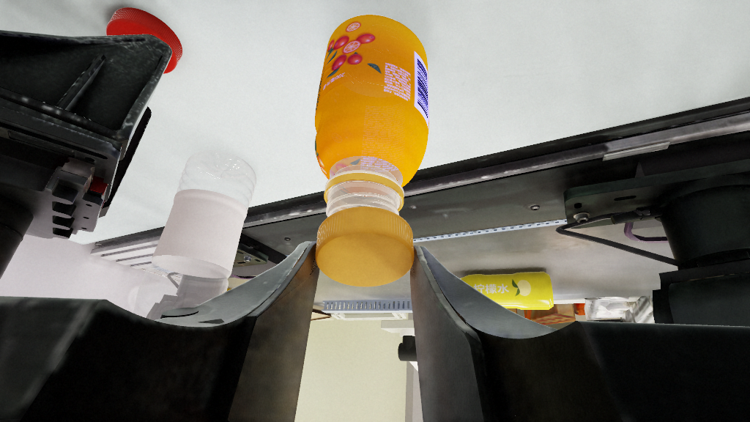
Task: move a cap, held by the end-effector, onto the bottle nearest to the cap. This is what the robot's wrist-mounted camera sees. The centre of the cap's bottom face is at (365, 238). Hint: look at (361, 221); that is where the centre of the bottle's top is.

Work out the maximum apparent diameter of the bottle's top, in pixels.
69 px

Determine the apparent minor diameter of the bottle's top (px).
30 px

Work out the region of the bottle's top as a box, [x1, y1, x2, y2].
[327, 204, 396, 234]

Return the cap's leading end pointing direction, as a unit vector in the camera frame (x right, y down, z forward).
[-0.01, -0.74, 0.68]

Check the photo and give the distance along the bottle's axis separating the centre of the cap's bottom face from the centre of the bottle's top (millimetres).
16.3 mm

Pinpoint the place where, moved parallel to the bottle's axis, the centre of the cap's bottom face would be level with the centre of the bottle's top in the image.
(368, 204)

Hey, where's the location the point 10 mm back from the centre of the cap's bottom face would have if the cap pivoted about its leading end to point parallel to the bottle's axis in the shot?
(363, 261)

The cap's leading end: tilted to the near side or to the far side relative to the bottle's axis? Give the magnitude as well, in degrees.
Far side, 15.4°

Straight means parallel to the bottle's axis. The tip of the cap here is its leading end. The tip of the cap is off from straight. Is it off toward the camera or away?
away

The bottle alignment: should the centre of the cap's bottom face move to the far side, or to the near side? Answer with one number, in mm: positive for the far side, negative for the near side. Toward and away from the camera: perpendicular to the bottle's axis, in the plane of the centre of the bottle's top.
17.3

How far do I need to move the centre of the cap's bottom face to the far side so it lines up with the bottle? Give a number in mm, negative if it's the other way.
17.3
